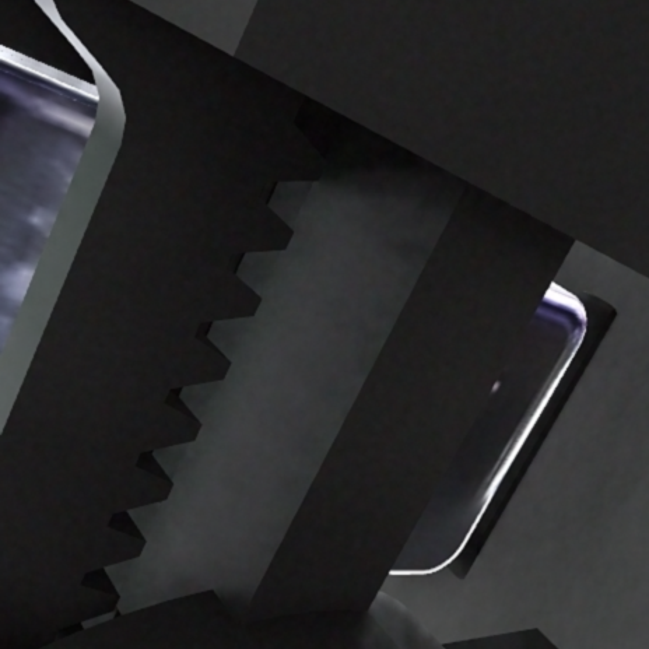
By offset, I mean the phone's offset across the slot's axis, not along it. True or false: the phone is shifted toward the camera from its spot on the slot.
False
